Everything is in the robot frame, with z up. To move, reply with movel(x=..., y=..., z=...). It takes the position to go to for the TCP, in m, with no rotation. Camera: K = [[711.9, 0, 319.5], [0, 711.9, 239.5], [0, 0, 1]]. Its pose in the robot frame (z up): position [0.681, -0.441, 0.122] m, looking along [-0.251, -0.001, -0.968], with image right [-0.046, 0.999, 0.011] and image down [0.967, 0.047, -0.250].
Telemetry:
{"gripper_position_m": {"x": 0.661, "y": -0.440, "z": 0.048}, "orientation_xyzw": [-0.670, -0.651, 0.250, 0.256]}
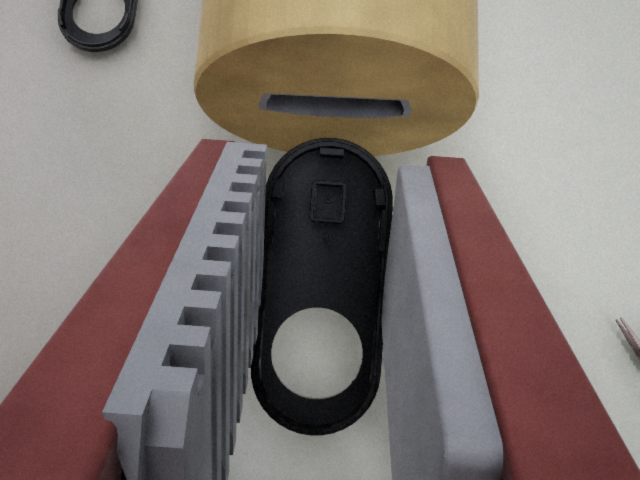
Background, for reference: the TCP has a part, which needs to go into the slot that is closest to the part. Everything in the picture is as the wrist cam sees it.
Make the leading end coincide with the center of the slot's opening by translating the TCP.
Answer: movel(x=0.657, y=-0.440, z=0.046)
